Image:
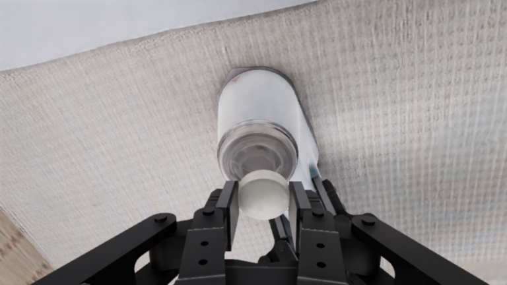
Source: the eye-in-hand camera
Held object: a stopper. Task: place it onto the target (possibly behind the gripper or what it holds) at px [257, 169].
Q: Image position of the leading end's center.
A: (263, 191)
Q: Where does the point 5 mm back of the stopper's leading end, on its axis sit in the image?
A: (263, 196)
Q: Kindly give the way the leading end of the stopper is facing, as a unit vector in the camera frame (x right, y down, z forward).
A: [0.03, -0.48, 0.88]
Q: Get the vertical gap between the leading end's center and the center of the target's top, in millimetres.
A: 18.4
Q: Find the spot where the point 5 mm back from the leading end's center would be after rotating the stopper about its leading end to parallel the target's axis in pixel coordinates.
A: (263, 196)
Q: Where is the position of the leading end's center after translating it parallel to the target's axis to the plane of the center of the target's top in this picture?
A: (263, 172)
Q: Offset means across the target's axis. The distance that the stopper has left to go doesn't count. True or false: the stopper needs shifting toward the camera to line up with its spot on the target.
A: True
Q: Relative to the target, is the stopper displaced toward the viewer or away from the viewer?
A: Away from the viewer
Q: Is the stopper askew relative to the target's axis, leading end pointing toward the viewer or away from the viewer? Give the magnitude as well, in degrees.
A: 1° away
